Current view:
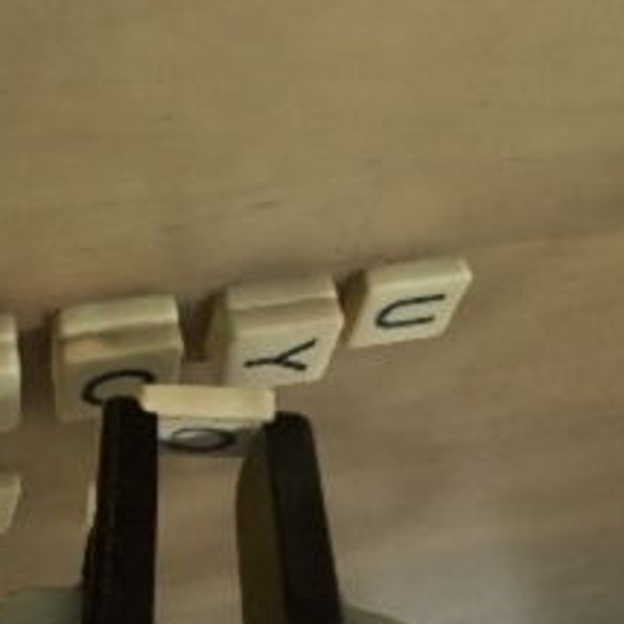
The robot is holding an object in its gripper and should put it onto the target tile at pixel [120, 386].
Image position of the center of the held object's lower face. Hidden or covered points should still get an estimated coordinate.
(198, 407)
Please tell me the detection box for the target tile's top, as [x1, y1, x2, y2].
[57, 346, 186, 425]
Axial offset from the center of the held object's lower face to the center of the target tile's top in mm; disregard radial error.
9.3 mm
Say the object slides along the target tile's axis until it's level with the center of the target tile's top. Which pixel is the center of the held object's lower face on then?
(184, 349)
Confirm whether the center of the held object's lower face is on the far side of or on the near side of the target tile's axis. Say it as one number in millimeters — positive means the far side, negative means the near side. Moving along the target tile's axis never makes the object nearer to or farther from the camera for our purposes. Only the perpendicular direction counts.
-6.8
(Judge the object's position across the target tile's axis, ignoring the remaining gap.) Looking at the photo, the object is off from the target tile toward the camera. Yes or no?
Yes
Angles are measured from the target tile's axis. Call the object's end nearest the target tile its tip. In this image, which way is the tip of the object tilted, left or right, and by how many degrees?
Right, 13.1 degrees
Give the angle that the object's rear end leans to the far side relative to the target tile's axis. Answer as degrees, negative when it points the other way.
6.5
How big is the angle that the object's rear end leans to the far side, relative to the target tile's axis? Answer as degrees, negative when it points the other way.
6.5
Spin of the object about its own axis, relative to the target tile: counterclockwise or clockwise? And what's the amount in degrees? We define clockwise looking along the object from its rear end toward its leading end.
Counterclockwise, 1.6 deg
